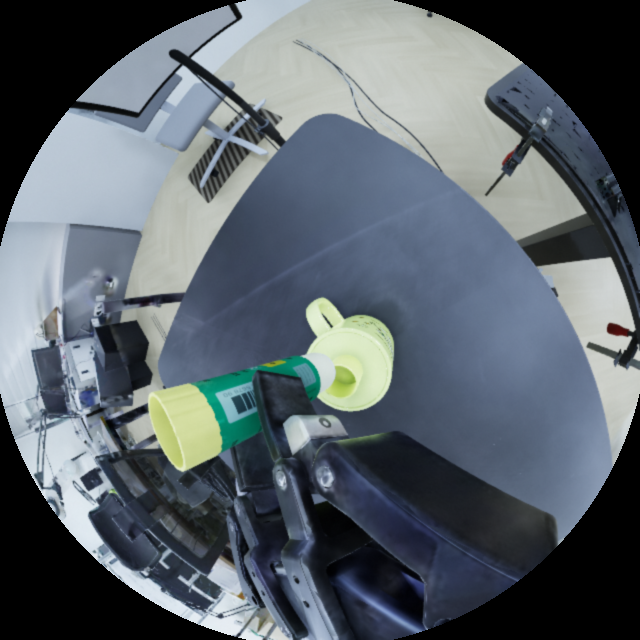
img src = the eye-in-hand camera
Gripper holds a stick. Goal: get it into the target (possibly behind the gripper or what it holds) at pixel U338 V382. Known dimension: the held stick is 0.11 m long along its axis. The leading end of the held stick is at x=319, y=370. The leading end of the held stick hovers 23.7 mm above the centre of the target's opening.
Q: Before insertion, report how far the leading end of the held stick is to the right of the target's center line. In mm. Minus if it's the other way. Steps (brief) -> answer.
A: Leading end at x=319, y=370, target at x=338, y=382
Gap along the axis ≈ 23.7 mm
Pushed straight in, it lands at x=329, y=360
Its miss has a component of 9.8 px left
Scale that way ≈ 1.22 px/mm
Offset = 9.8 / 1.22 = 8.0 mm
Final answer: -8.0

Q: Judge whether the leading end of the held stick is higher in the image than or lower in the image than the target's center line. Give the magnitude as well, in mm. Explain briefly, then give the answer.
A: Leading end at x=319, y=370, target at x=338, y=382
Gap along the axis ≈ 23.7 mm
Pushed straight in, it lands at x=329, y=360
Its miss has a component of 20.4 px toward the top of the picture
Scale that way ≈ 1.17 px/mm
Offset = 20.4 / 1.17 = 17.4 mm
Final answer: Higher, 17.4 mm

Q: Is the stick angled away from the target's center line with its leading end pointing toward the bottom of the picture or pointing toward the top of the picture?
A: Down

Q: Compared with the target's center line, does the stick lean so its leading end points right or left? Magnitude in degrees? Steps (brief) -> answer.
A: Leading end at x=319, y=370
50 mm back along its center line: x=271, y=391
If it were straight, that would be at x=287, y=402
The difference has a component of 16.6 px left
At about 1.77 px/mm, that's 16.6 / 1.77 = 9.4 mm
Its back end leans asin(9.4 / 50) = 11° that way, so its leading end points right
Final answer: Right, 11 deg

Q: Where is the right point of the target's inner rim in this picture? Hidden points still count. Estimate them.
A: x=356, y=383

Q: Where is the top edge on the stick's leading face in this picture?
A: x=320, y=353

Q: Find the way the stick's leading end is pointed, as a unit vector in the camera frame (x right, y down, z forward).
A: [0.50, -0.04, 0.87]

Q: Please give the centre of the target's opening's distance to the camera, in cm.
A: 18.3 cm

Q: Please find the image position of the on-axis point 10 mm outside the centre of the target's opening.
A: x=335, y=386
